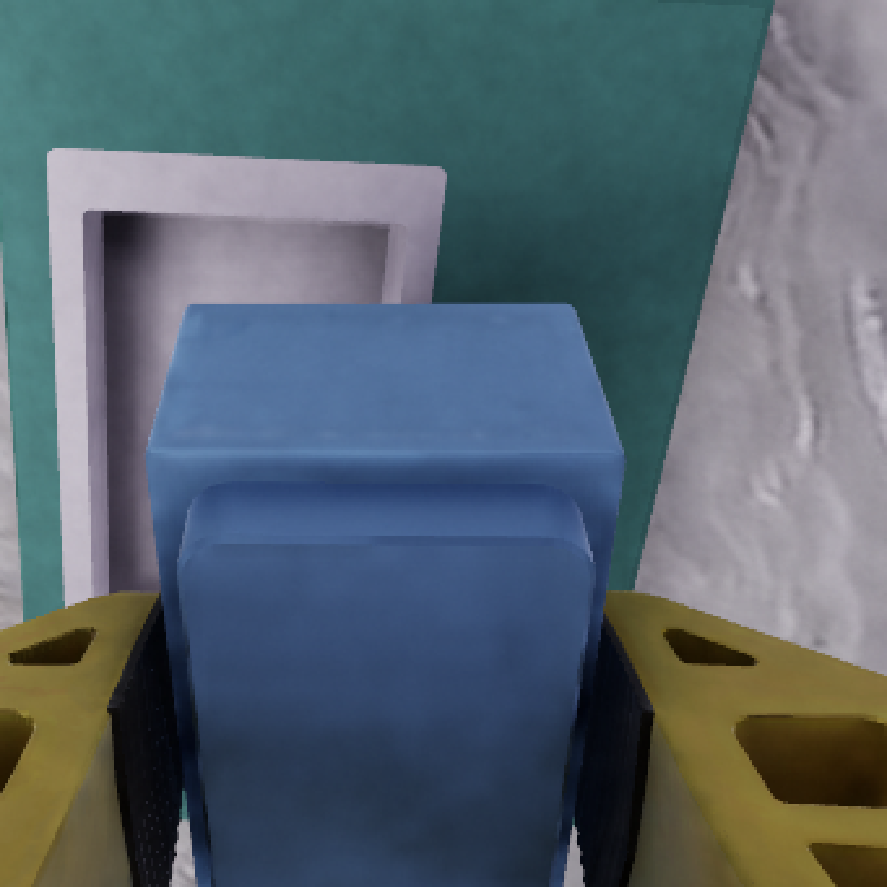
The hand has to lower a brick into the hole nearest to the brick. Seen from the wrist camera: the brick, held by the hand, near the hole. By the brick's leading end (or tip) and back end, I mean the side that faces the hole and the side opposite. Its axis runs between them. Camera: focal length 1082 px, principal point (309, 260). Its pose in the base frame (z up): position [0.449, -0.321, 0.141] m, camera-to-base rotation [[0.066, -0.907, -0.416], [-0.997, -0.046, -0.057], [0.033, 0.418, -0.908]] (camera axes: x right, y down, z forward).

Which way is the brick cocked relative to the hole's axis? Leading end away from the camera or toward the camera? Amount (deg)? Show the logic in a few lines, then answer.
Leading end at (375, 591)
20 mm back along its center line: (379, 782)
If it were straight, that would be at (398, 770)
The difference has a component of 11.5 px away from the camera
At about 9.06 px/mm, that's 11.5 / 9.06 = 1.3 mm
Its back end leans asin(1.3 / 20) = 4° that way, so its leading end points toward the camera
=> Toward, 4°
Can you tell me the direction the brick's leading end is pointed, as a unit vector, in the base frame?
[0.07, -0.07, -1.00]
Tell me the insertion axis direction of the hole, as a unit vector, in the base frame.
[0.00, 0.00, -1.00]
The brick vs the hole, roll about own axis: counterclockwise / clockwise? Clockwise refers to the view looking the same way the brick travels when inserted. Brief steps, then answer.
Across its leading end, its midline runs from (209, 590) to (544, 593)
Matched to the hole, that would run from (209, 579) to (542, 604)
So it's rolled about 5° counterclockwise
=> Counterclockwise
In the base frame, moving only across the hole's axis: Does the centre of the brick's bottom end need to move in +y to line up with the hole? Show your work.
Move right ≈ -14.3 mm, along [0.09, -1.00, 0.00]
Move away from the camera ≈ 5.5 mm, along [-1.00, -0.09, 0.00]
y: -14.3 × -1.0 + 5.5 × -0.09 = 13.8 mm
=> Yes
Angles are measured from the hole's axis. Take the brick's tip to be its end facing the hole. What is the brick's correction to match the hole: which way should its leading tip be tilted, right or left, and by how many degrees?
Left, 4 degrees
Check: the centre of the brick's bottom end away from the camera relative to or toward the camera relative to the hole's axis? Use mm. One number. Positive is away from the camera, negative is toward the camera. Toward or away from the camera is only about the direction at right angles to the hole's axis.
-5.5
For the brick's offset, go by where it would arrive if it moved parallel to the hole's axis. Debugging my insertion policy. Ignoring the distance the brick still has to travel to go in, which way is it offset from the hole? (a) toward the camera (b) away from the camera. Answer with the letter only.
a
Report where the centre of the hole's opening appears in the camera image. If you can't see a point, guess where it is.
(236, 475)
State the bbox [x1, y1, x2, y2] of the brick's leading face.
[183, 302, 576, 809]
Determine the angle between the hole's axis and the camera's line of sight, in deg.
36°
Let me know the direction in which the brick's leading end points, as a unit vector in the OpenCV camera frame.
[0.04, -0.48, 0.88]
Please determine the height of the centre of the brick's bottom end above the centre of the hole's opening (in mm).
26.9 mm
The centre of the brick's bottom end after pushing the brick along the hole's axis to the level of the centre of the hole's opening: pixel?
(355, 431)
